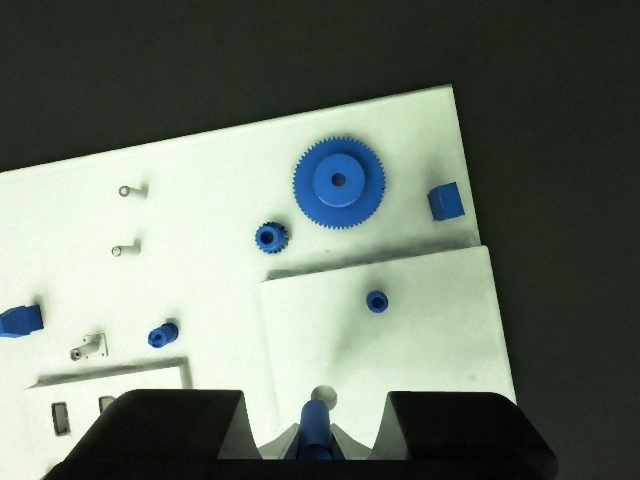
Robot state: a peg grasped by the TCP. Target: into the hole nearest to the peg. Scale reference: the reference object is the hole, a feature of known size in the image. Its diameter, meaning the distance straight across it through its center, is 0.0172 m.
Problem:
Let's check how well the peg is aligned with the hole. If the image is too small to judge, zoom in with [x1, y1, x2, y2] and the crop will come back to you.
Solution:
[220, 280, 420, 480]
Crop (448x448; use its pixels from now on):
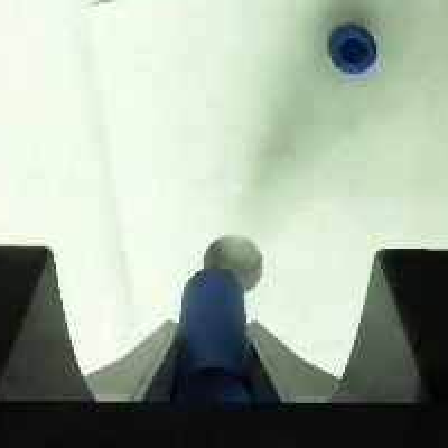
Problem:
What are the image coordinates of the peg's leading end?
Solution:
(213, 300)
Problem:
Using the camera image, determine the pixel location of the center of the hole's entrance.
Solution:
(233, 265)
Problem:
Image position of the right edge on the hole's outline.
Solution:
(263, 269)
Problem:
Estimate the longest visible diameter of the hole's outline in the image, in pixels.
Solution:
61
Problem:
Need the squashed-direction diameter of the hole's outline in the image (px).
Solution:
58
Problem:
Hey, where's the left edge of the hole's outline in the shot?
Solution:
(203, 260)
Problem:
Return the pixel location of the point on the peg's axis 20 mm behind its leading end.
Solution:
(212, 338)
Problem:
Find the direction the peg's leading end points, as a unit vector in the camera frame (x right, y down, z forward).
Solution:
[-0.01, 0.17, 0.99]
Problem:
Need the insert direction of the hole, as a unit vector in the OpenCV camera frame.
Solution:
[0.06, 0.02, 1.00]
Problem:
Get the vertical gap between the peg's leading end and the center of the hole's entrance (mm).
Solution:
27.2
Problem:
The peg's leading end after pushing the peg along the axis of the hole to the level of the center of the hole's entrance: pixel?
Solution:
(220, 246)
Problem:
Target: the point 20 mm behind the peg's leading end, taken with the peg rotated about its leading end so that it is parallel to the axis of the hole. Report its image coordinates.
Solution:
(205, 353)
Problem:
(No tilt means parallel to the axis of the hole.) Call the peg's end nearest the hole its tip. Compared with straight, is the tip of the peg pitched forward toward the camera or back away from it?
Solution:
The tip is pitched back away from the camera.
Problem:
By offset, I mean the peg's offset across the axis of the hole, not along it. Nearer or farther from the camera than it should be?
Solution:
nearer
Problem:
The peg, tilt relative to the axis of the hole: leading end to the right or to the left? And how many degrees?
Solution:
3.2° left
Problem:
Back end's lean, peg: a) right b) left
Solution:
a
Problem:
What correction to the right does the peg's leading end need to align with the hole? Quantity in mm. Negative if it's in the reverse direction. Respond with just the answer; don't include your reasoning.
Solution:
4.2
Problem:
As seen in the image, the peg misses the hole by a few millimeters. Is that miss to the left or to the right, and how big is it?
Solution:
To the left, 4.2 mm
